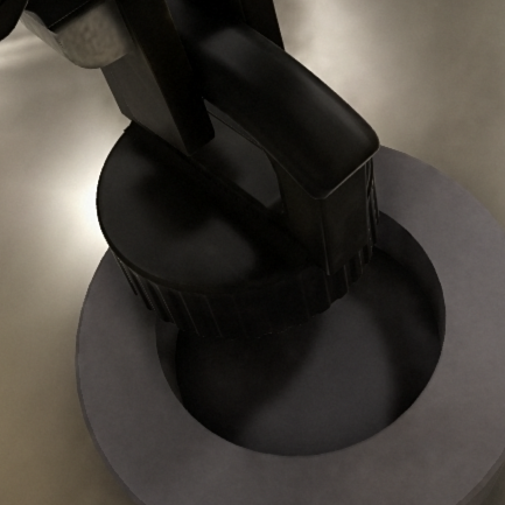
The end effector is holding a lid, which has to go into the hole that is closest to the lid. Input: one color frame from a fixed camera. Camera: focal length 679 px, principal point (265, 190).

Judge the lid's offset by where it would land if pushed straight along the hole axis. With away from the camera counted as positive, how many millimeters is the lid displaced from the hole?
27.4 mm
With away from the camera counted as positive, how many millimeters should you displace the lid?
-27.4 mm
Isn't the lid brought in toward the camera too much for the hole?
No
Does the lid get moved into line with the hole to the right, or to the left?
right
